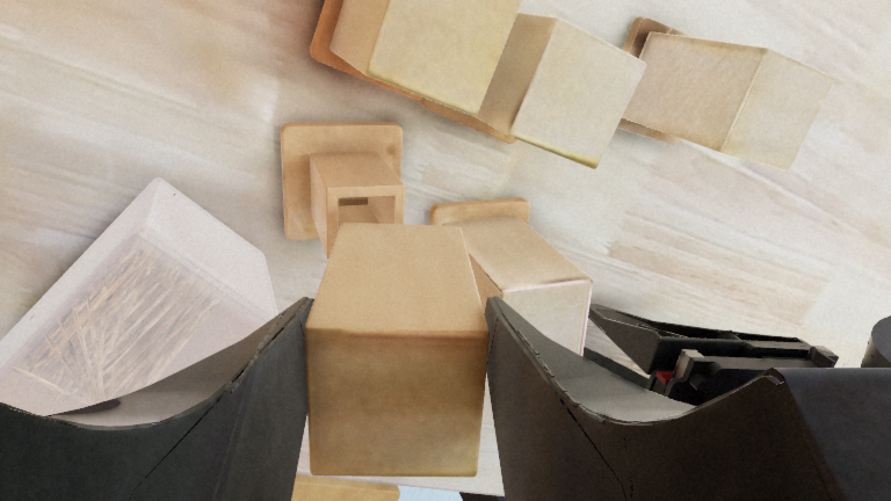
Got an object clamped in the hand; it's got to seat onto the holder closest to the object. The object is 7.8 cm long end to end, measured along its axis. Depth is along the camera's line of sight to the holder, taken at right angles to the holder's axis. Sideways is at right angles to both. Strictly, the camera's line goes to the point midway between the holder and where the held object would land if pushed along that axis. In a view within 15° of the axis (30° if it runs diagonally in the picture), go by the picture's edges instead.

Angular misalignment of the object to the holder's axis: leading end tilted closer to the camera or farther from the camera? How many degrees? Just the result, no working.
Farther, 10.5 degrees
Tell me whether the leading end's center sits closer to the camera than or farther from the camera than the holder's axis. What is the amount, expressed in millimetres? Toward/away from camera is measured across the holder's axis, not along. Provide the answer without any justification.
Farther, 12.1 mm
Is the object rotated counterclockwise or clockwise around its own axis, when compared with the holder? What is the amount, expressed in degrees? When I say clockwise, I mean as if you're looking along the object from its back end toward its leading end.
0.0 degrees
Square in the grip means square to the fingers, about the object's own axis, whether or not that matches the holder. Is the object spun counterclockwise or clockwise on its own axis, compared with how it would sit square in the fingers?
Clockwise
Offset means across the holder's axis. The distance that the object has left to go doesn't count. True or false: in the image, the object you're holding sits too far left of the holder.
False
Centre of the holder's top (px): x=366, y=223
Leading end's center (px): x=400, y=279
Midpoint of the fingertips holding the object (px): x=399, y=291
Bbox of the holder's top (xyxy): [325, 184, 406, 261]
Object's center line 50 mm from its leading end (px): x=398, y=349
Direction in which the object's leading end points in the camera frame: [-0.06, -0.35, 0.93]
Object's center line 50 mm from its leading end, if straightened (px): x=444, y=356
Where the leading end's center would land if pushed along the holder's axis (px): x=381, y=245
